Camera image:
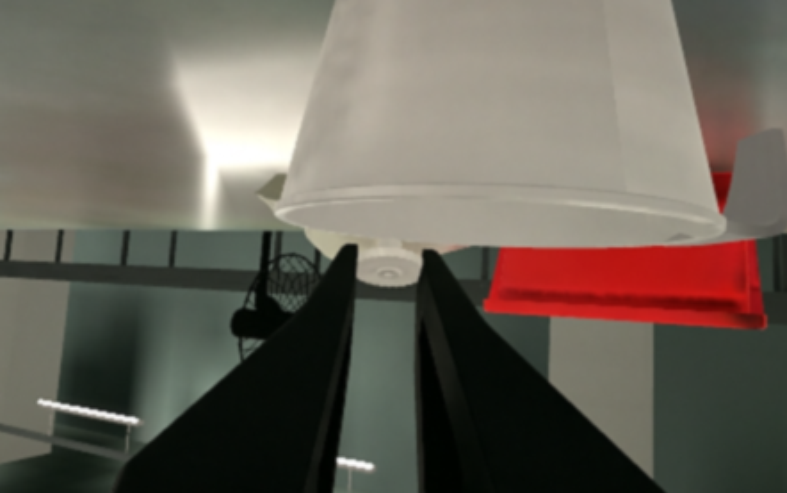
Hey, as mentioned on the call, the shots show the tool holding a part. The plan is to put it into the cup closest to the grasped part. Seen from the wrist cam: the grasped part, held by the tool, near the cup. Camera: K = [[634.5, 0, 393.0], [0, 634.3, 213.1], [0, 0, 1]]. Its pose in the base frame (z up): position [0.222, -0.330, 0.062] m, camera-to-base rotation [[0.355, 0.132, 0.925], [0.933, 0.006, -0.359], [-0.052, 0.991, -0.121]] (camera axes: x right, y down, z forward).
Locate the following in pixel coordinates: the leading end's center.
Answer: [389, 243]

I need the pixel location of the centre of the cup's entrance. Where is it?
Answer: [487, 230]

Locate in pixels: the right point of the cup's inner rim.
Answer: [694, 239]

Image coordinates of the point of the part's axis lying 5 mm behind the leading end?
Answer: [388, 263]

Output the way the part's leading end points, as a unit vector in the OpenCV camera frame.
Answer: [0.04, -0.86, 0.50]

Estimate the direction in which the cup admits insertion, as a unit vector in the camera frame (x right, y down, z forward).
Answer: [0.05, -0.99, 0.12]

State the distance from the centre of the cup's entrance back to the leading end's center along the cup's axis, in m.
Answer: 0.0040 m

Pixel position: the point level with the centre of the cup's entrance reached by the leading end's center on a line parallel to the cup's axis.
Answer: [390, 225]

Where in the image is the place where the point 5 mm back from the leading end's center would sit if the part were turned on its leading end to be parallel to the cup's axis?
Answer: [388, 265]

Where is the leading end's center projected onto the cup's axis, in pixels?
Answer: [487, 248]

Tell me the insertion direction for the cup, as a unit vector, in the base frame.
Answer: [0.00, 0.00, -1.00]

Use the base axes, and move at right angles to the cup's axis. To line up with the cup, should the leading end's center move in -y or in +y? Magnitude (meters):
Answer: +y, 0.0204 m

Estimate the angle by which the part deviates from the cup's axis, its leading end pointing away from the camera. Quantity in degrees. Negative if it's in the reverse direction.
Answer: +23

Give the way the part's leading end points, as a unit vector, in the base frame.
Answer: [0.36, -0.15, -0.92]

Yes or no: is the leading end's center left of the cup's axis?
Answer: Yes

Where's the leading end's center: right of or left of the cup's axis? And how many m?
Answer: Left, 0.0215 m
